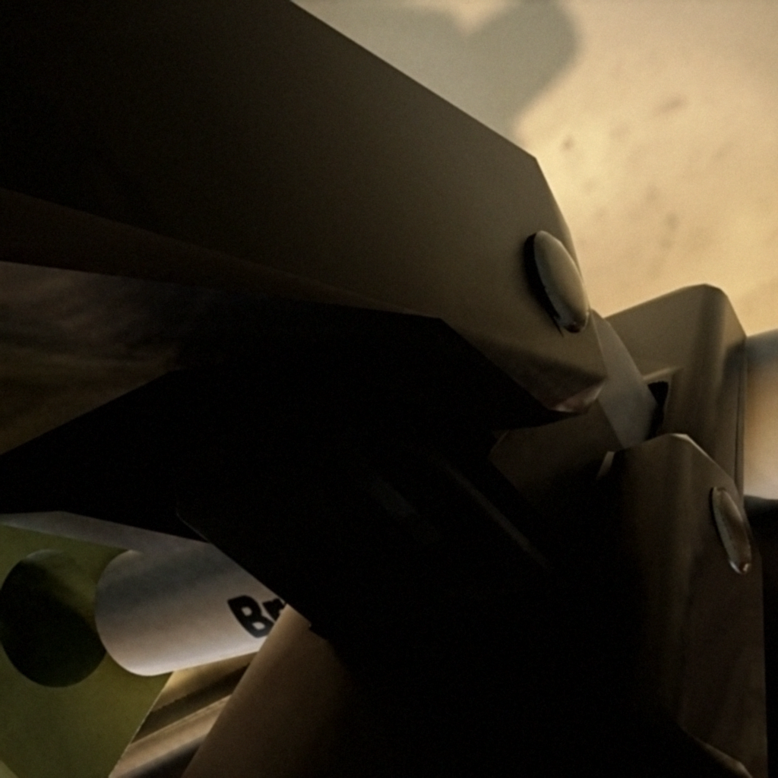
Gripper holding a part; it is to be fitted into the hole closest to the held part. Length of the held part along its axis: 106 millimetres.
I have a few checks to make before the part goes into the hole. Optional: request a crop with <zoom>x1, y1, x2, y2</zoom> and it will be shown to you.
<zoom>0, 418, 360, 778</zoom>
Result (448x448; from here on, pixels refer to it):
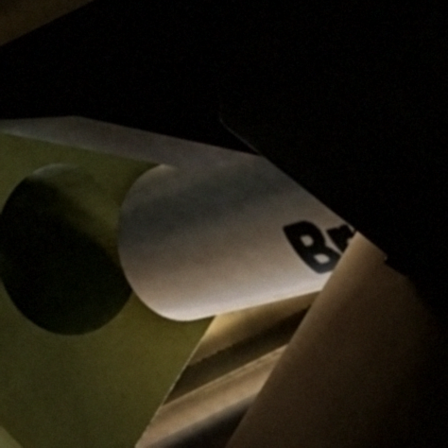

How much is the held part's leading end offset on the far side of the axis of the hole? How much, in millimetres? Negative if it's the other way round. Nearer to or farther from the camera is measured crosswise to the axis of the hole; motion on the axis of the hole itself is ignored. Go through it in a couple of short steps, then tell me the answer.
Leading end at (181, 240), hole at (71, 247)
Gap along the axis ≈ 8.3 mm
Pushed straight in, it lands at (133, 255)
Its miss has a component of 57.7 px away from the camera
Scale that way ≈ 7.11 px/mm
Offset = 57.7 / 7.11 = 8.1 mm
=> 8.1

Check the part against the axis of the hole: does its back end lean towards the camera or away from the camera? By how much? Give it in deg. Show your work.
If it were straight, the part would be seen about 43° from end-on
It's seen about 42° from end-on
Its back end leans 43 - 42 = 1° towards the camera, so its leading end points away from the camera
=> 1° towards
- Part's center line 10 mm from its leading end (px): (241, 222)
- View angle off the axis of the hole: 39°
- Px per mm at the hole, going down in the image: 9.0
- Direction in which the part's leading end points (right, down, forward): [-0.80, 0.33, 0.50]
